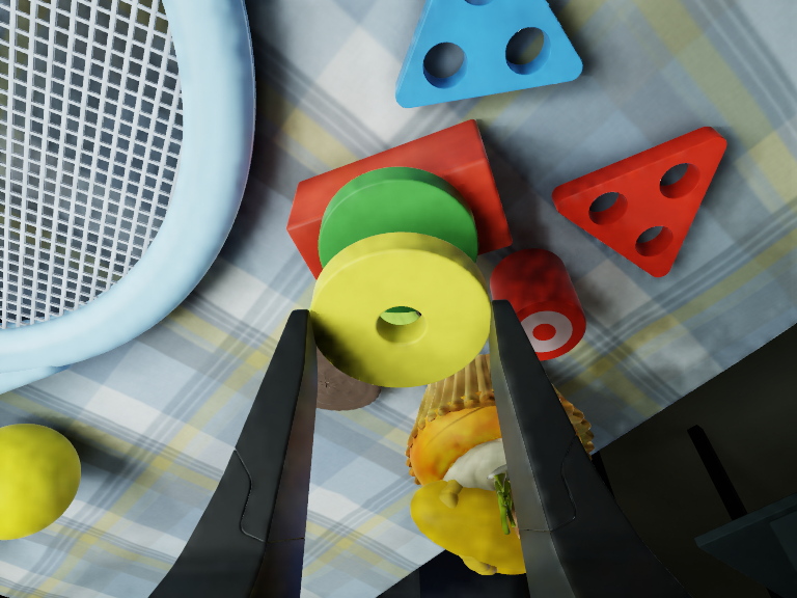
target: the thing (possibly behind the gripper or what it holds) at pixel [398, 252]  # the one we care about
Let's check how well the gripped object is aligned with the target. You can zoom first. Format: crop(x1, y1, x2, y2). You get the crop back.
crop(250, 120, 570, 440)
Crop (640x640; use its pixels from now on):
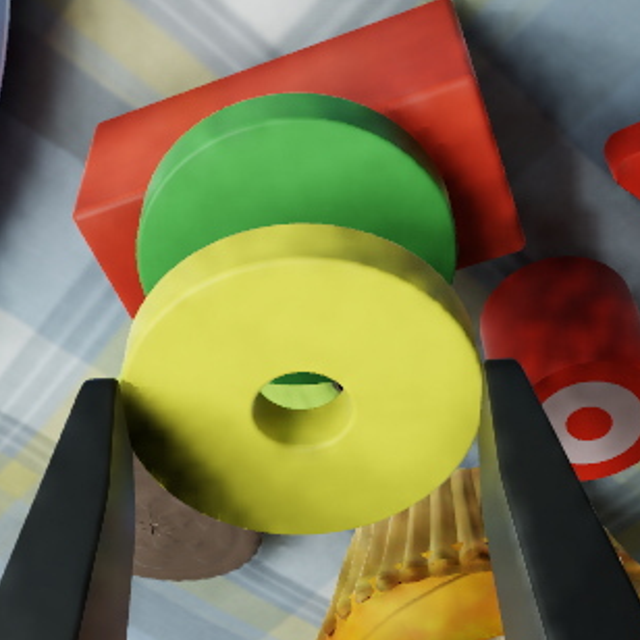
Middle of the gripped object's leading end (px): (301, 370)

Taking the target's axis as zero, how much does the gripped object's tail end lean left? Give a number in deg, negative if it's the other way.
0
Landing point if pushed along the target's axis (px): (299, 283)
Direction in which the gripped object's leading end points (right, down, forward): [-0.01, -0.62, 0.78]

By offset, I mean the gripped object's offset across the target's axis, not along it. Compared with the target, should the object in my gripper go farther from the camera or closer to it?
It should go closer to the camera.

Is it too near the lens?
No
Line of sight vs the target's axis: 34°
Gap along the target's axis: 19.0 mm
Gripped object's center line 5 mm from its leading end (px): (302, 396)
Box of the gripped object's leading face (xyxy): [126, 220, 476, 494]
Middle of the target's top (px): (297, 264)
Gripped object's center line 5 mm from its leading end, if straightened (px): (302, 397)
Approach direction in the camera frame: [-0.01, -0.63, 0.78]
